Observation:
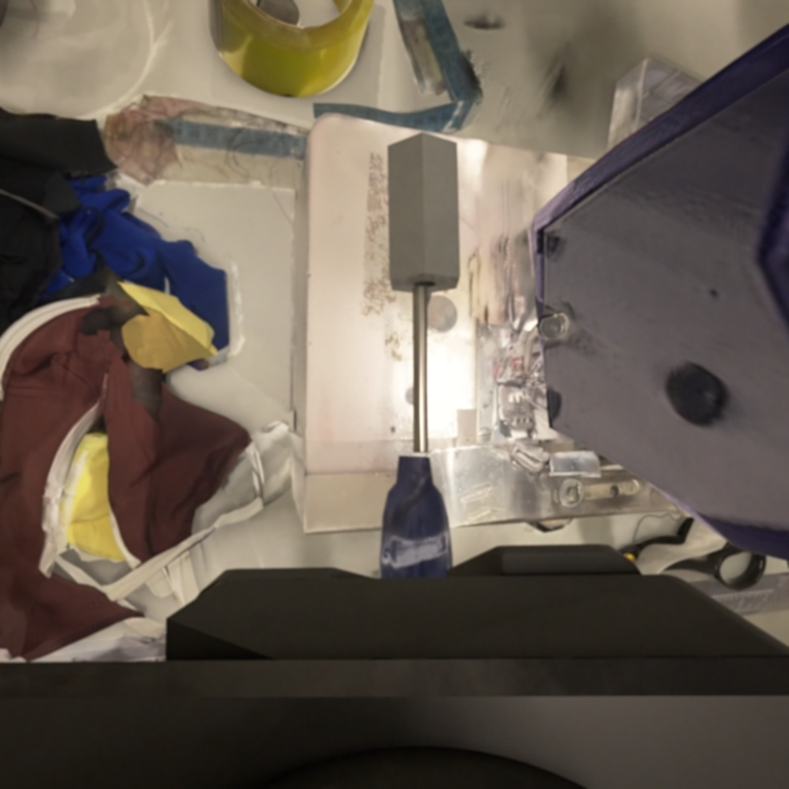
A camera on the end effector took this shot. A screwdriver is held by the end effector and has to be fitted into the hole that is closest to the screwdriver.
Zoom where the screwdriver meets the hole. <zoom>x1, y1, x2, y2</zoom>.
<zoom>360, 240, 490, 370</zoom>
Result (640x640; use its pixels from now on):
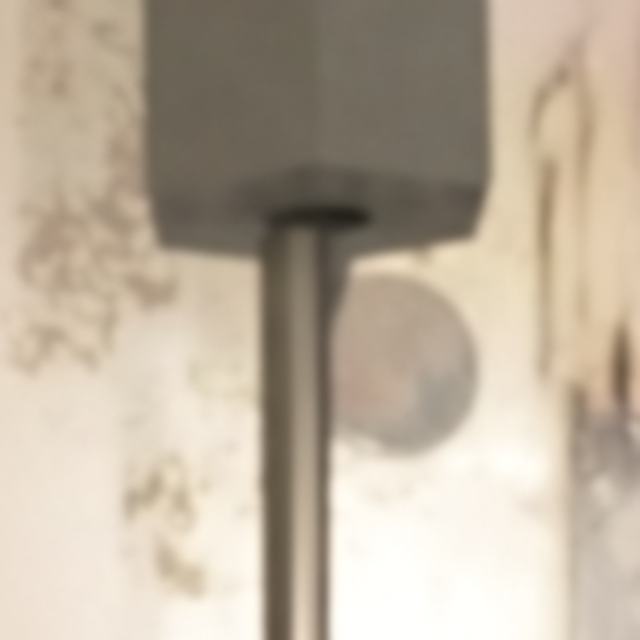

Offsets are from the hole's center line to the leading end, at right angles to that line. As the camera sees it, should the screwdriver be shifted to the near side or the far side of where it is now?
the far side

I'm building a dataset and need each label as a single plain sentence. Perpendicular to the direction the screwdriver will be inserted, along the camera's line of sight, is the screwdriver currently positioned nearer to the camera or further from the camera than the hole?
It is positioned nearer to the camera.

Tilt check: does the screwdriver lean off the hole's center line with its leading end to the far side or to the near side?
Far side
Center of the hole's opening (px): (317, 220)
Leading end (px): (294, 235)
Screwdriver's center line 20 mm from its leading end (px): (299, 540)
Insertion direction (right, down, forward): [-0.02, -1.00, 0.05]
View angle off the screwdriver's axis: 72°
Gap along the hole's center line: 1.4 mm
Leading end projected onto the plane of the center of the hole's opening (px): (294, 213)
